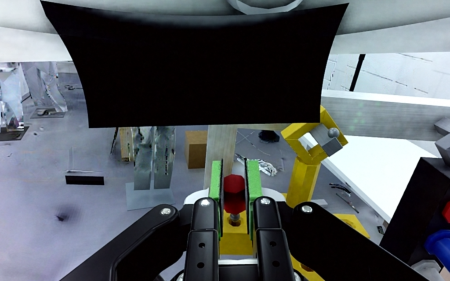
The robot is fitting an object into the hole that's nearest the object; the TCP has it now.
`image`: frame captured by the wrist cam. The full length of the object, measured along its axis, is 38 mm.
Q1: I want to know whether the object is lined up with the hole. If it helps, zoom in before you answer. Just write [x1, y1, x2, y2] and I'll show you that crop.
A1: [190, 150, 290, 250]
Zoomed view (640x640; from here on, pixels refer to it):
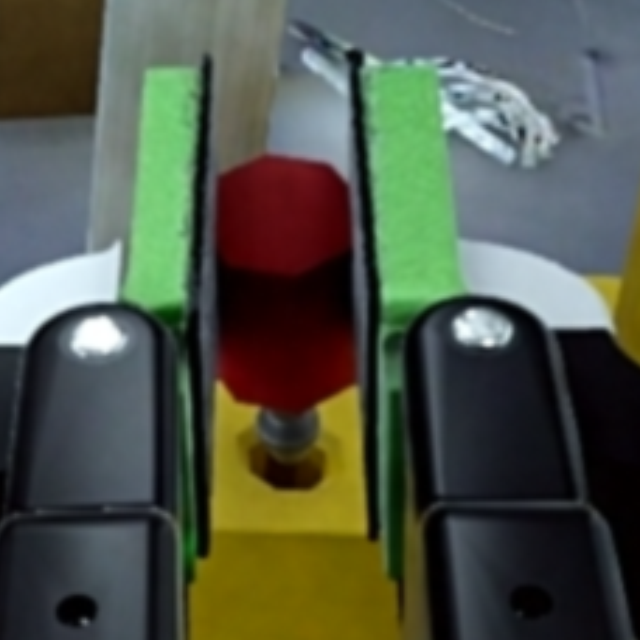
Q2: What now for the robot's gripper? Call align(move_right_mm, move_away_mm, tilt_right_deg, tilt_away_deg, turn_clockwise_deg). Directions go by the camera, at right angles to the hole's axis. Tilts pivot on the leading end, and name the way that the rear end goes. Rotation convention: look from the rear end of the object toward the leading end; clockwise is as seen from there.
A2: align(0.1, 2.1, 6, 13, 0)
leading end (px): (289, 451)
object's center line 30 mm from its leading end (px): (282, 266)
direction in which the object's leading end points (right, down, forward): [0.05, 0.79, 0.61]
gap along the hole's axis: 2.0 mm
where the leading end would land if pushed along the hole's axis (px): (287, 465)
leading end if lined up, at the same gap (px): (292, 438)
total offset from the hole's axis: 2.1 mm
